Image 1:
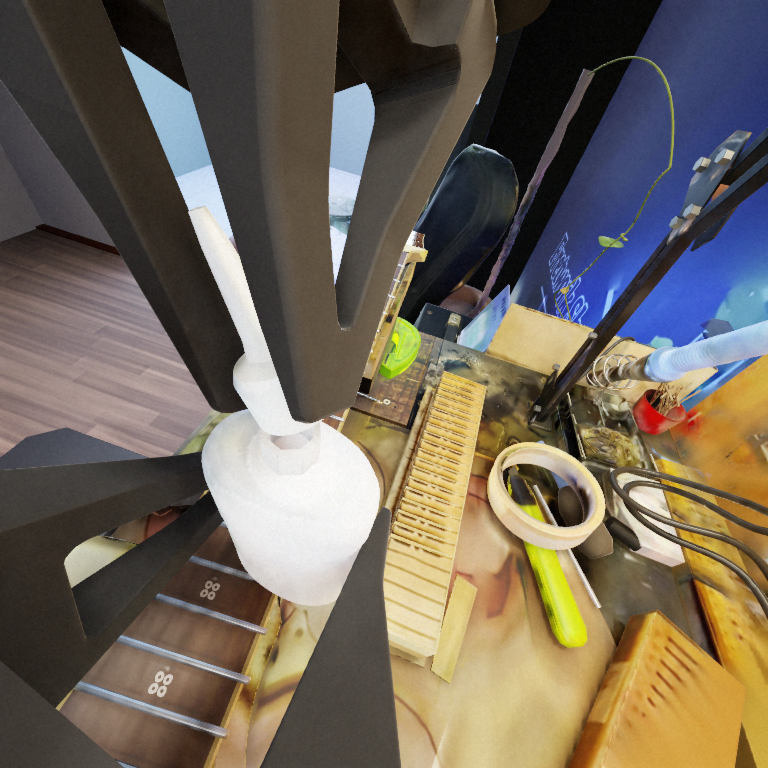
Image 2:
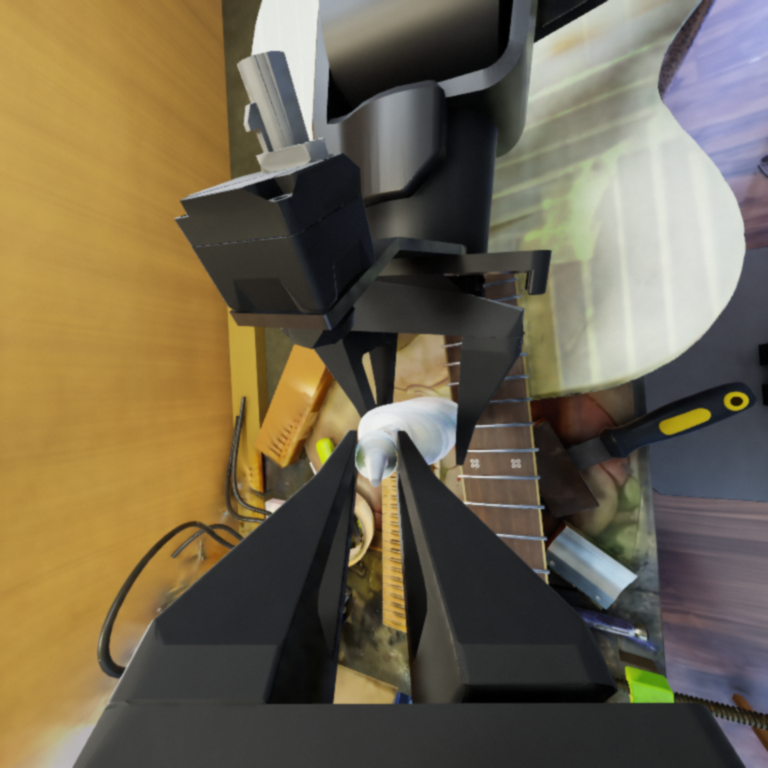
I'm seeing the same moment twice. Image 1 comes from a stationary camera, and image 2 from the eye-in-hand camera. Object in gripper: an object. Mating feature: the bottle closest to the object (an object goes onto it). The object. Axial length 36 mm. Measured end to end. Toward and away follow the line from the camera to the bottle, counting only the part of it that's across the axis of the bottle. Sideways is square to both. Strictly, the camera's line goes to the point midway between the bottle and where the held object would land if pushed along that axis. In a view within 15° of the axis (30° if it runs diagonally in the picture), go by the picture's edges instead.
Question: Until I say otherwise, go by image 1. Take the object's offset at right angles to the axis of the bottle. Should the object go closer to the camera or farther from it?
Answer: Closer

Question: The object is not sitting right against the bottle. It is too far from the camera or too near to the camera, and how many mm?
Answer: Too far from the camera, by 2.1 mm.

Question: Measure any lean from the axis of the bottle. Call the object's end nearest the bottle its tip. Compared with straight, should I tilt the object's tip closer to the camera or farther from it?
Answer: Farther from the camera.

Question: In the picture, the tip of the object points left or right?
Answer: right

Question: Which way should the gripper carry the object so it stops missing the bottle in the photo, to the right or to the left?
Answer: It should carry it to the left.

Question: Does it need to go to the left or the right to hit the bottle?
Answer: left
